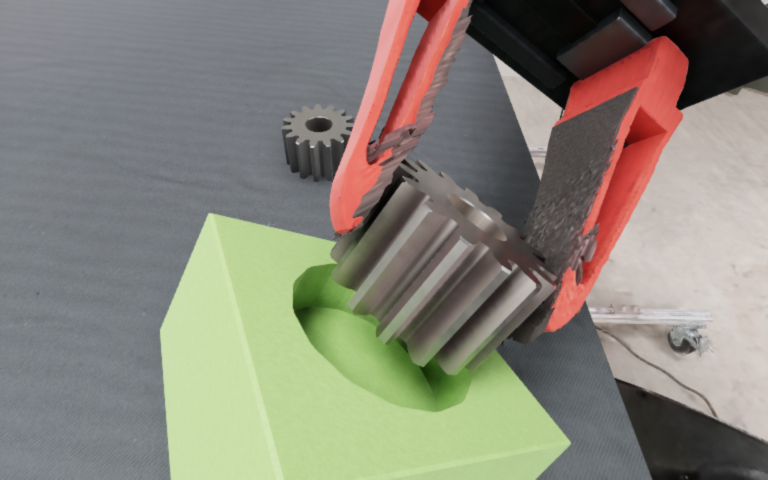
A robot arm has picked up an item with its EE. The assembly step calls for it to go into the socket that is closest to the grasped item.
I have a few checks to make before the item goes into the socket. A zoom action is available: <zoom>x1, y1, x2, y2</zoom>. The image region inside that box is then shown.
<zoom>180, 120, 540, 480</zoom>
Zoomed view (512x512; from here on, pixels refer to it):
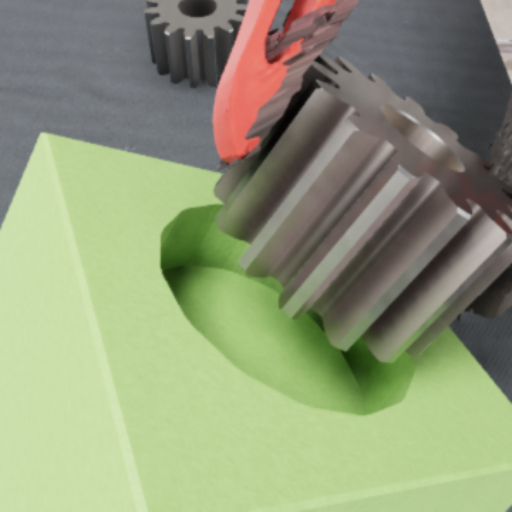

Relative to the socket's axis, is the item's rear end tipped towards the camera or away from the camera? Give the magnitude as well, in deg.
Towards, 1°

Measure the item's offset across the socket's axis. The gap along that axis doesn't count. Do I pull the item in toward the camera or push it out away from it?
Pull it in toward the camera, 2.3 mm.

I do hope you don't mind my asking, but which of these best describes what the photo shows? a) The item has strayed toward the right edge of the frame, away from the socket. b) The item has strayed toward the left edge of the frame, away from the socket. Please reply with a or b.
a

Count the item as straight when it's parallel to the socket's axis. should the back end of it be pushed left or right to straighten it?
left

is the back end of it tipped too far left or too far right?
right
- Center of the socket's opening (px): [292, 293]
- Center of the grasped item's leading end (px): [323, 256]
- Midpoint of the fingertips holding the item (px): [369, 255]
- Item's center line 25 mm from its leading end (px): [420, 140]
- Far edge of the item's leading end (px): [349, 216]
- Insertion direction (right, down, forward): [-0.49, 0.80, 0.35]
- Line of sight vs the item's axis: 64°
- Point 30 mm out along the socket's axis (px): [391, 145]

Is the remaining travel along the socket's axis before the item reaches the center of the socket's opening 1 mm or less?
No
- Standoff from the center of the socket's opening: 7.7 mm
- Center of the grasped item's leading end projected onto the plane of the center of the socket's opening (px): [300, 290]
